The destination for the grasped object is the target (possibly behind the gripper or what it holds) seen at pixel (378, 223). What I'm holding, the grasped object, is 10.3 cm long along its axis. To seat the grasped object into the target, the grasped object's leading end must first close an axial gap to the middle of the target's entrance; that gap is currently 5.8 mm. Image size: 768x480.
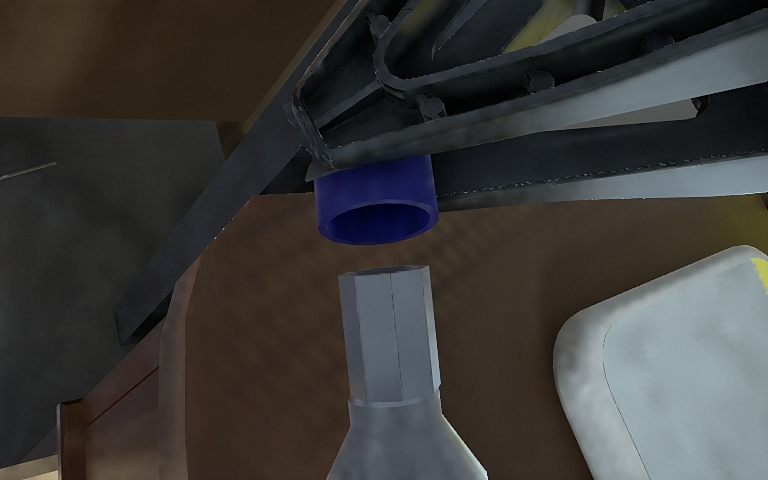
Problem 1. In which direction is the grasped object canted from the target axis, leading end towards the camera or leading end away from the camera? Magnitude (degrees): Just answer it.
22° towards
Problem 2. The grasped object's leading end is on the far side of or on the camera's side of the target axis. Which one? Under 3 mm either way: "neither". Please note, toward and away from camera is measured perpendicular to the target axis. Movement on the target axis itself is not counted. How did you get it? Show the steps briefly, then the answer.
Leading end at [383, 270], target at [378, 223]
Gap along the axis ≈ 5.8 mm
Pushed straight in, it lands at [379, 234]
Its miss has a component of 10.6 px away from the camera
Scale that way ≈ 2.35 px/mm
Offset = 10.6 / 2.35 = 4.5 mm
Final answer: far side
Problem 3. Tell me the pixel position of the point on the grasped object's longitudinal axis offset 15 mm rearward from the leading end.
[394, 368]
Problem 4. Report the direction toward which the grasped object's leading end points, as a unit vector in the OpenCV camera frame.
[-0.11, -0.99, -0.04]
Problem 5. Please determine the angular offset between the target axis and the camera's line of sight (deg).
69
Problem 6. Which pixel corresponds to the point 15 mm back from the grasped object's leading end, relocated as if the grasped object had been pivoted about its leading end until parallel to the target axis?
[394, 369]
